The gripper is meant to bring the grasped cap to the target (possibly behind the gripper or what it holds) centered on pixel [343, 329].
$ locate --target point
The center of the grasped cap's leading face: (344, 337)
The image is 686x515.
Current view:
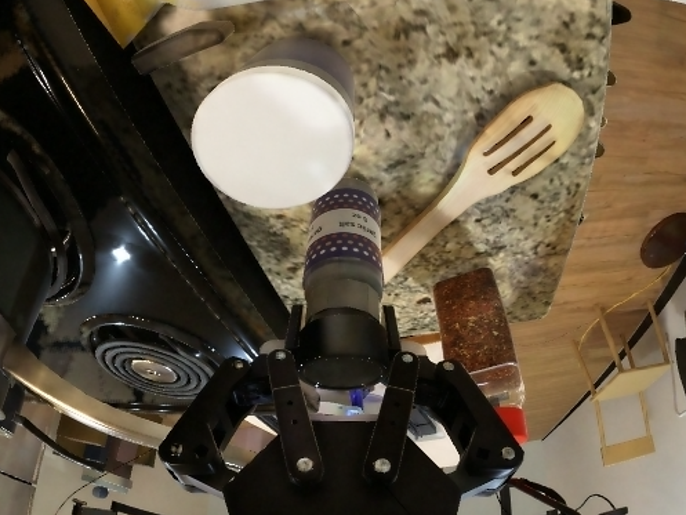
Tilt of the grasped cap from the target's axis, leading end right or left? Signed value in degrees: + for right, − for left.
0
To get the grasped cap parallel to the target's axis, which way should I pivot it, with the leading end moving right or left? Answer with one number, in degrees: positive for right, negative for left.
0
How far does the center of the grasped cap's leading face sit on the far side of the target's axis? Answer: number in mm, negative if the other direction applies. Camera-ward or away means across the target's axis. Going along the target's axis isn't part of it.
-1.6
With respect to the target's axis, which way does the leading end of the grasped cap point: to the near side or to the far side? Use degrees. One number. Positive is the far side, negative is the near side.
-2
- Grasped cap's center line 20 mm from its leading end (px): (343, 373)
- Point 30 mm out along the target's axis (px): (341, 382)
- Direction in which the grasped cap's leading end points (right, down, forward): [0.03, -0.83, 0.56]
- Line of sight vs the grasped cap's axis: 60°
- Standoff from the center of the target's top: 5.8 mm
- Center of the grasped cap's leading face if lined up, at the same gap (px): (342, 338)
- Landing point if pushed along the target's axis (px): (344, 327)
